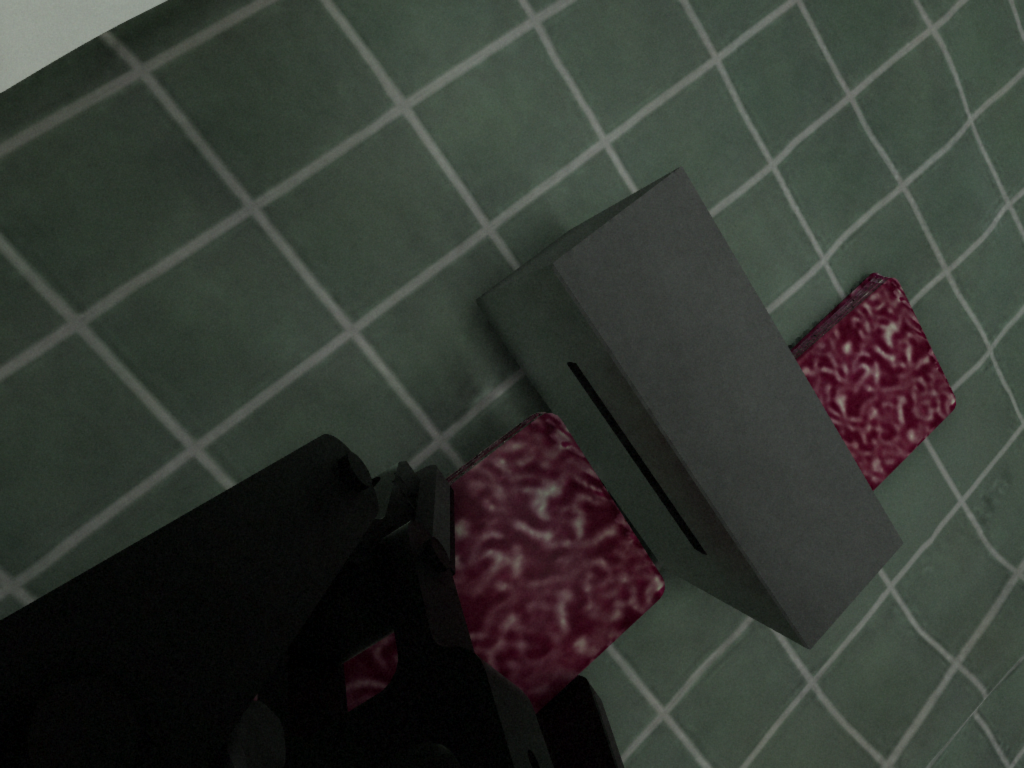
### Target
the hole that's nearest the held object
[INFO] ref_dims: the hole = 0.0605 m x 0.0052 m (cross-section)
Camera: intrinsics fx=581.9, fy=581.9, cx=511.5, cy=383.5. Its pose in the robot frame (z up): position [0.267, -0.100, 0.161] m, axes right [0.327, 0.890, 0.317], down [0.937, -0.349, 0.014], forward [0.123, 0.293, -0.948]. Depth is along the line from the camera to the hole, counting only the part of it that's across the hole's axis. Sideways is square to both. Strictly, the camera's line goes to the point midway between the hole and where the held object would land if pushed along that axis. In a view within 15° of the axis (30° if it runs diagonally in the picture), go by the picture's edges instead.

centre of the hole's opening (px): (638, 461)
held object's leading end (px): (612, 500)
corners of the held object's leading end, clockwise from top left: (551, 408), (558, 409), (667, 584), (658, 579)
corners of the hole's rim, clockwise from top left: (565, 361), (574, 361), (708, 555), (695, 549)
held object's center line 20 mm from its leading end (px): (549, 552)
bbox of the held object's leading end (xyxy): [551, 408, 667, 584]
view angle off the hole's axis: 71°
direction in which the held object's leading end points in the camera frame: [0.79, -0.57, 0.24]
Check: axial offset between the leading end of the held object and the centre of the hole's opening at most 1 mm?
no
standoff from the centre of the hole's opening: 10.1 mm
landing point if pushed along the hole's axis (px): (640, 473)
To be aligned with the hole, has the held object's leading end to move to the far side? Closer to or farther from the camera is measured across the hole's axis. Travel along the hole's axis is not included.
no
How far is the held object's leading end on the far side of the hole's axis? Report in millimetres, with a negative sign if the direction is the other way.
5.4
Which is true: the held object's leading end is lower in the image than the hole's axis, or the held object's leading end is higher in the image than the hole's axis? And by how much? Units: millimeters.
2.5 mm lower
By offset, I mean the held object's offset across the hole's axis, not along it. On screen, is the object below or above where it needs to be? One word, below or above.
below
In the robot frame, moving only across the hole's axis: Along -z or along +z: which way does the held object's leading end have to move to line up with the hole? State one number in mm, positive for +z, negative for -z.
3.7
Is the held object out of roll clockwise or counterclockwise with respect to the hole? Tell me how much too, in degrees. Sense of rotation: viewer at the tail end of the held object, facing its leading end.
3° clockwise
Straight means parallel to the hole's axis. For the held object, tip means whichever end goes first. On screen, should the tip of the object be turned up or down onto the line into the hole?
up
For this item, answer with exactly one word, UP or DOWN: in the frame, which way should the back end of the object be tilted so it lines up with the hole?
DOWN
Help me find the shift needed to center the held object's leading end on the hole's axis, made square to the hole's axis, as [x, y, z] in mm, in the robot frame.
[-4.5, -1.4, 3.7]
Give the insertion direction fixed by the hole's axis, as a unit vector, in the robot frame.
[-0.29, 0.96, 0.00]
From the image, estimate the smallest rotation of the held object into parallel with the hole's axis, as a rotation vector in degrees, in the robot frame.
[-1, 0, 3]
